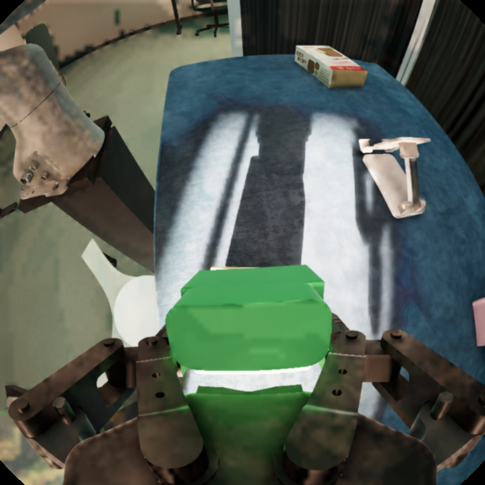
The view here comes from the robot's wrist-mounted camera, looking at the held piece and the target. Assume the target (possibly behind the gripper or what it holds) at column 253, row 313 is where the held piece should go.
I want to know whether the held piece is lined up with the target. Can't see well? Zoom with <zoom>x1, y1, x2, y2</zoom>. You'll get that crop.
<zoom>170, 210, 380, 420</zoom>
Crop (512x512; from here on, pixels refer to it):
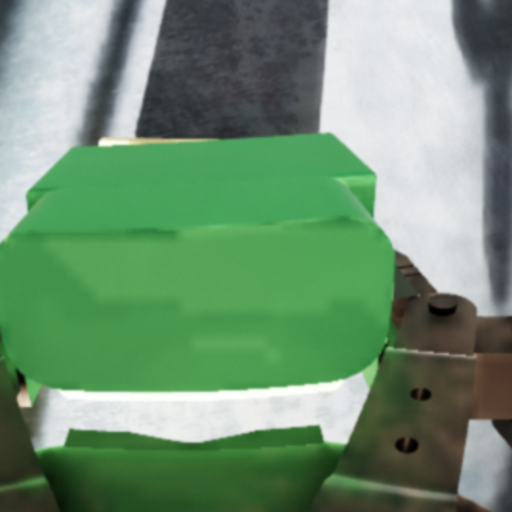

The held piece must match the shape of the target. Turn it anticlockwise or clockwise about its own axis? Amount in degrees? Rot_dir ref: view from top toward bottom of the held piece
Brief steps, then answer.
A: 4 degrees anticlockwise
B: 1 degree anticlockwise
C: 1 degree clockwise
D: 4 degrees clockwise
Across its bottom, its midline runs from (72, 260) to (333, 248)
Matched to the target, that would run from (71, 252) to (332, 257)
So it's rolled about 4° anticlockwise
Final answer: D

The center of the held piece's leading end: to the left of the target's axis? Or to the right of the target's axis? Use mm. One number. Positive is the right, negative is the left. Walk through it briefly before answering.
Bottom at (201, 258), target at (203, 251)
Gap along the axis ≈ 24.5 mm
Pushed straight on, it lands at (202, 261)
Its miss has a component of 1.2 px to the left
Scale that way ≈ 3.33 px/mm
Offset = 1.2 / 3.33 = 0.4 mm
Final answer: -0.4

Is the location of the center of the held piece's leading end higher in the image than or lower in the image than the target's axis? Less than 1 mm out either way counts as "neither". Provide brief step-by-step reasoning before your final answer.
Bottom at (201, 258), target at (203, 251)
Gap along the axis ≈ 24.5 mm
Pushed straight on, it lands at (202, 261)
Its miss has a component of 10.0 px toward the bottom of the picture
Scale that way ≈ 3.28 px/mm
Offset = 10.0 / 3.28 = 3.0 mm
Final answer: Lower

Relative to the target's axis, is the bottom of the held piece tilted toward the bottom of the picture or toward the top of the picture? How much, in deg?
28 degrees up

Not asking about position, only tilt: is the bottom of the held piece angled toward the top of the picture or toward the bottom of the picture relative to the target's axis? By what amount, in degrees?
28 degrees up
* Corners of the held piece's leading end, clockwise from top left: (58, 145), (333, 130), (328, 347), (86, 357)
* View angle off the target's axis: 3 degrees
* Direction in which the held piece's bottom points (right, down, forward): [0.05, -0.11, 0.99]
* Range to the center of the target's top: 16.7 cm
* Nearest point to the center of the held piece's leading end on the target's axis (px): (203, 246)
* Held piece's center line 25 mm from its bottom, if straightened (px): (201, 252)
